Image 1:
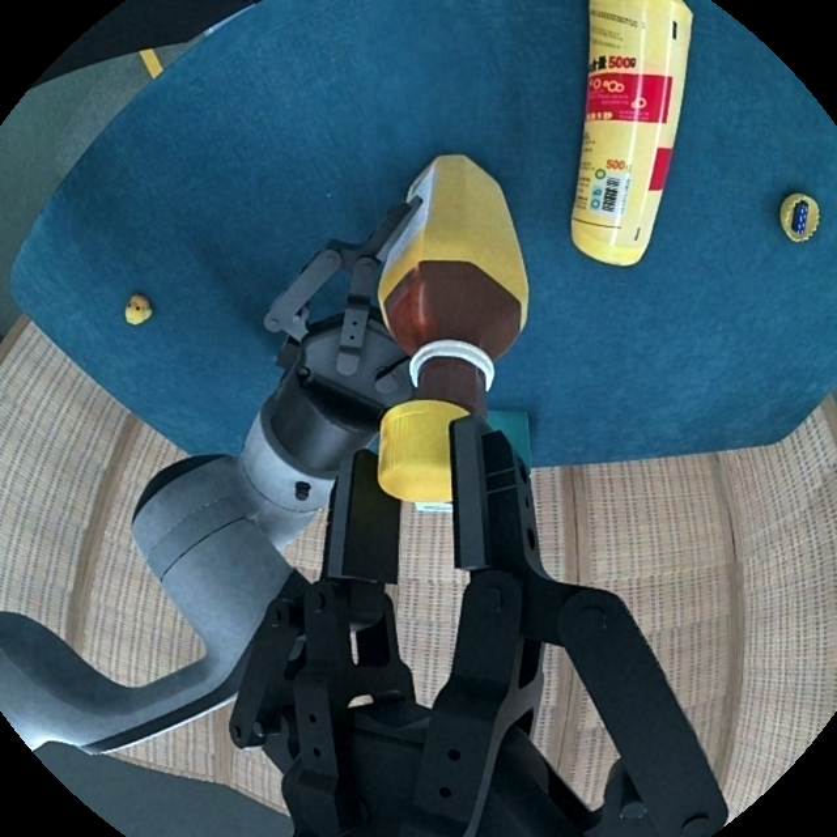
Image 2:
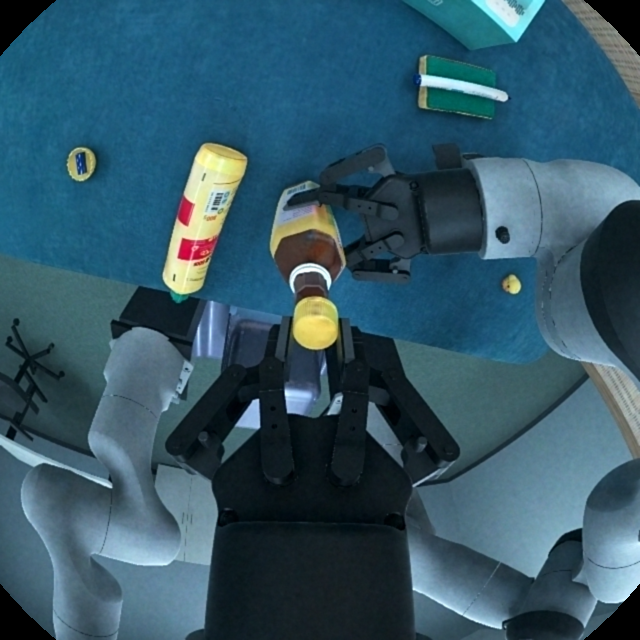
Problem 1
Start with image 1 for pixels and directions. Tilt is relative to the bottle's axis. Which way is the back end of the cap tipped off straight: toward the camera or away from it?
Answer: The back end is tipped toward the camera.
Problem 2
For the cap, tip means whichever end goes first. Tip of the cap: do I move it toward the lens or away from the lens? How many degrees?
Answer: Toward the lens, 2°
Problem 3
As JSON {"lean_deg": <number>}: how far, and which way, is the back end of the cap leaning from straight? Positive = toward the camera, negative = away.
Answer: {"lean_deg": 2}
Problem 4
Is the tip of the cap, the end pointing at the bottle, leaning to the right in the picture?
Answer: No
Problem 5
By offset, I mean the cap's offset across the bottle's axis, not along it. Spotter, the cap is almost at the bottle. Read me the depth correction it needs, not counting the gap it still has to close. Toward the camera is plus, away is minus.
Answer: -5.5 mm
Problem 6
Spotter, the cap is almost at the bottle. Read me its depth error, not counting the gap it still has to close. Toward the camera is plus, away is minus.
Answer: +5.5 mm
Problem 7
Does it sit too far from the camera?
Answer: No.
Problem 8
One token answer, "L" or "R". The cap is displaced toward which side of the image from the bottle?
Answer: L
